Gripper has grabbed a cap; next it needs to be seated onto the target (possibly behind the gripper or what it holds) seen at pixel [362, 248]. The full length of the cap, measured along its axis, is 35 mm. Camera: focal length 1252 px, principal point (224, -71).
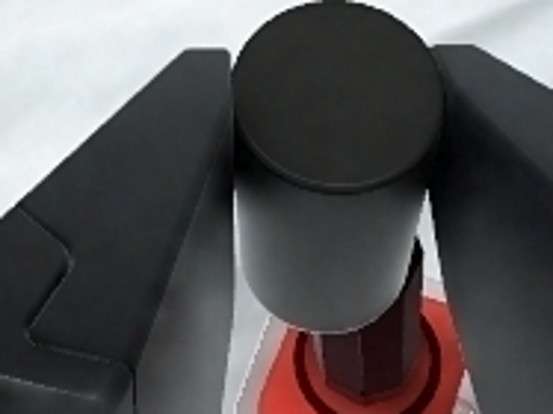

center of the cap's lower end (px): (323, 250)
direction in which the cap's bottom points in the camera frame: [0.04, 0.57, 0.82]
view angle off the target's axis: 25°
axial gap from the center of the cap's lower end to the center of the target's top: 6 mm
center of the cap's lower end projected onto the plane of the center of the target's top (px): (326, 276)

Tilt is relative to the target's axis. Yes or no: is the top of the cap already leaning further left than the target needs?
no

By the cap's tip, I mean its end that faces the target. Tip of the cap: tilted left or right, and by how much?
Left by 4°

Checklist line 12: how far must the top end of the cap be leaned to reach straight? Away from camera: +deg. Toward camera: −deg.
4°

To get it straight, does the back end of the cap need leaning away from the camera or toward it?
Away from the camera

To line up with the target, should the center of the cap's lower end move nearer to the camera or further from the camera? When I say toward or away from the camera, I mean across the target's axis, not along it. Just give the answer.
further
